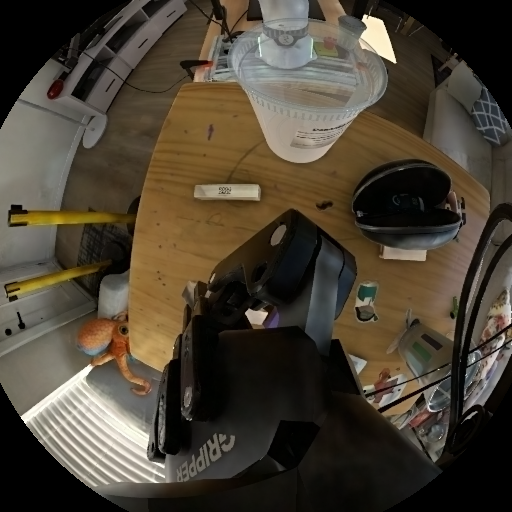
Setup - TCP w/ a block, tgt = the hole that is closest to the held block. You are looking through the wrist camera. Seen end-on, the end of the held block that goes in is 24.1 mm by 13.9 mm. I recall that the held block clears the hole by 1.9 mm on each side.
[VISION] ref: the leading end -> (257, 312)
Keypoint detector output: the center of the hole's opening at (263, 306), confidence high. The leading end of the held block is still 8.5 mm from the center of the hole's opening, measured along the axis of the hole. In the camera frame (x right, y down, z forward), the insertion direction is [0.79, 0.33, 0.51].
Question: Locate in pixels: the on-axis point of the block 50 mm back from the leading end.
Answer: (217, 303)

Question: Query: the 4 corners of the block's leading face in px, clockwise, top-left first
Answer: (253, 300), (268, 312), (261, 325), (246, 312)

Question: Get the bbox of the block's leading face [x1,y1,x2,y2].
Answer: [246, 300, 268, 325]

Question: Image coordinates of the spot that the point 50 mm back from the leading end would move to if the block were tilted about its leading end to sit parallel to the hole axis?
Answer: (209, 301)

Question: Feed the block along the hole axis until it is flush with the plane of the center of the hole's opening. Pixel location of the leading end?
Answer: (264, 313)

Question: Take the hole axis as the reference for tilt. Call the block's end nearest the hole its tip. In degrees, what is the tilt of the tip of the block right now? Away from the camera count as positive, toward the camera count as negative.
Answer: +14°

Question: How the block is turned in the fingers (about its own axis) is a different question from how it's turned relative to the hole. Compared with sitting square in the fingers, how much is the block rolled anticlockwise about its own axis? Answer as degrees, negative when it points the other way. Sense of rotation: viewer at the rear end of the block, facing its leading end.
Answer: 2

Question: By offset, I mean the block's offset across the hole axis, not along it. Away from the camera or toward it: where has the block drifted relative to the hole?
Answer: Toward it

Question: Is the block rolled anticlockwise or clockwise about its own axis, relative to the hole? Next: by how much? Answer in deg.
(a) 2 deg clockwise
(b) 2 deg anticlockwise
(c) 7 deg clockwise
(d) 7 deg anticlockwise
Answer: d
